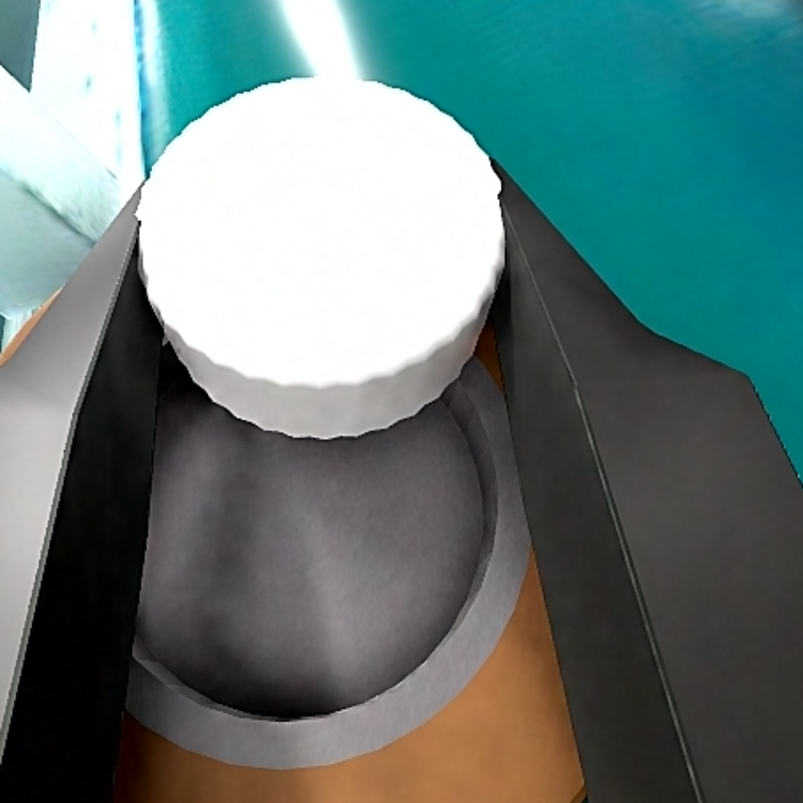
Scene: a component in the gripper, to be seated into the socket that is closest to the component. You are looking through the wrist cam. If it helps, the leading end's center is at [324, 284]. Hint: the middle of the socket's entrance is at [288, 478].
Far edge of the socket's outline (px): [266, 300]
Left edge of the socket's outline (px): [80, 511]
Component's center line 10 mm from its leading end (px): [321, 236]
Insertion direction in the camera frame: [0.03, 0.50, 0.87]
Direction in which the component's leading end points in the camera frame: [0.04, 0.49, 0.87]
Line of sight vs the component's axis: 30°
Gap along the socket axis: 2 mm
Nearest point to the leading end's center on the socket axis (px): [286, 472]
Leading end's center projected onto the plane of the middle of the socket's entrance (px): [325, 295]
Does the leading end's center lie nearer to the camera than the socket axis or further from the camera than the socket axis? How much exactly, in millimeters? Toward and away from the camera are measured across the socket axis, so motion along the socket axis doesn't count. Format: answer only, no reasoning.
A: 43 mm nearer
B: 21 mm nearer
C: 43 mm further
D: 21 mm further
D
